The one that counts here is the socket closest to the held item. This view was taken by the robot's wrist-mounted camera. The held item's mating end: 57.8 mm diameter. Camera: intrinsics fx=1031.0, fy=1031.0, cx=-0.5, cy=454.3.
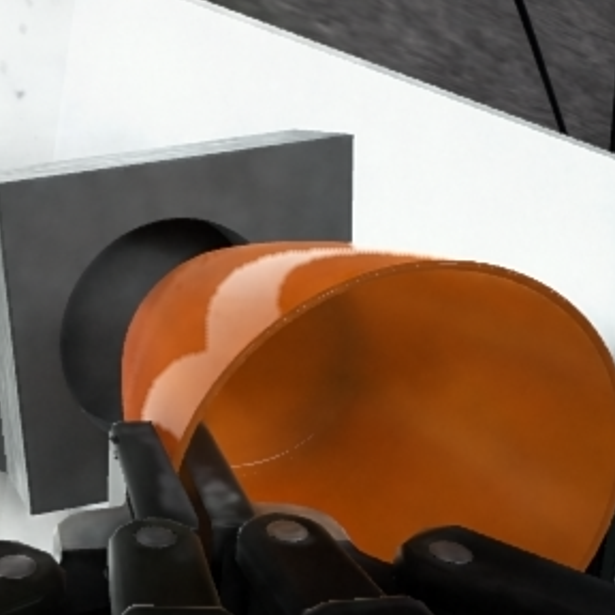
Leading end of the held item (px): (225, 353)
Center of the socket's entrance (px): (173, 337)
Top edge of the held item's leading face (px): (236, 245)
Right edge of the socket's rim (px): (283, 332)
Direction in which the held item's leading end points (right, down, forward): [-0.15, -0.39, 0.91]
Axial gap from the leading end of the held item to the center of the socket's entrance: 26.6 mm
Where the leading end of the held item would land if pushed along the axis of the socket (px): (184, 328)
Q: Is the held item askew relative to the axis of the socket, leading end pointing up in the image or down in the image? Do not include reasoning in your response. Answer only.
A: Up
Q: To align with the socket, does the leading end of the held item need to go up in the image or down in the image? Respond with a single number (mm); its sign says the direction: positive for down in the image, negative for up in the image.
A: +2.2
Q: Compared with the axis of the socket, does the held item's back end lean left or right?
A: Left
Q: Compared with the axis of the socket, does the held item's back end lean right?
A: No
